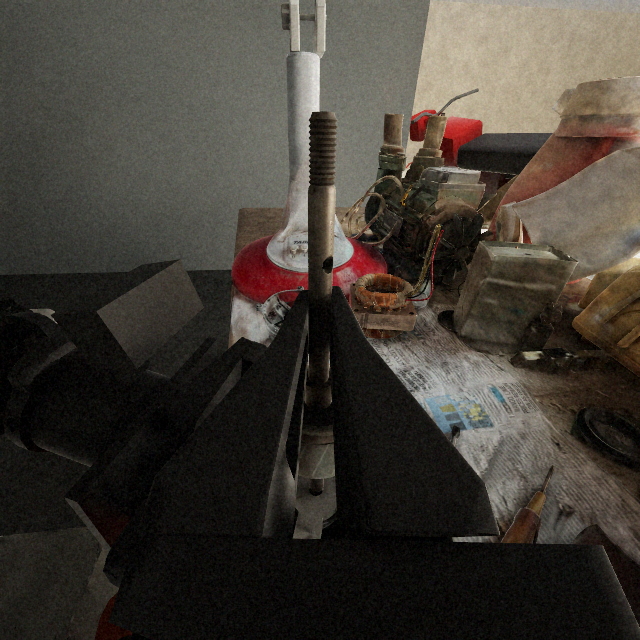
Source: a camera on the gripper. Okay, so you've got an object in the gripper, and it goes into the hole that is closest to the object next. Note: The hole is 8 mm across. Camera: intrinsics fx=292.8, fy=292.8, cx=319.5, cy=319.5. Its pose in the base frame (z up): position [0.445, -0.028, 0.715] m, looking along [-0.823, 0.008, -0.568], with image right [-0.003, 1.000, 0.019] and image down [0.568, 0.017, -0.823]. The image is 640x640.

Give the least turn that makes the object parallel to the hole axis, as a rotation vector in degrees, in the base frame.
[0, 5, 0]

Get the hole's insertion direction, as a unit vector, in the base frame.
[0.00, 0.00, -1.00]

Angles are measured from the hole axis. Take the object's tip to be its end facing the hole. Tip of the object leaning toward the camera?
Yes

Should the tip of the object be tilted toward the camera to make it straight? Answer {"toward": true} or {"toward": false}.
{"toward": false}

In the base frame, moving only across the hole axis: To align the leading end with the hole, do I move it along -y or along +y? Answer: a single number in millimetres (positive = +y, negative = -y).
-0.4

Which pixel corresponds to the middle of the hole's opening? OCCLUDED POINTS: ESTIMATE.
(315,488)

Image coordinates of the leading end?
(316,485)

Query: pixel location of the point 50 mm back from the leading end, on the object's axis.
(317,422)

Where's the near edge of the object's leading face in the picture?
(316,492)

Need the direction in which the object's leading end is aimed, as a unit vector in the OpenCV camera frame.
[-0.02, 0.87, 0.50]

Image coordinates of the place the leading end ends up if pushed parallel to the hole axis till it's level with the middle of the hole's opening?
(316,489)
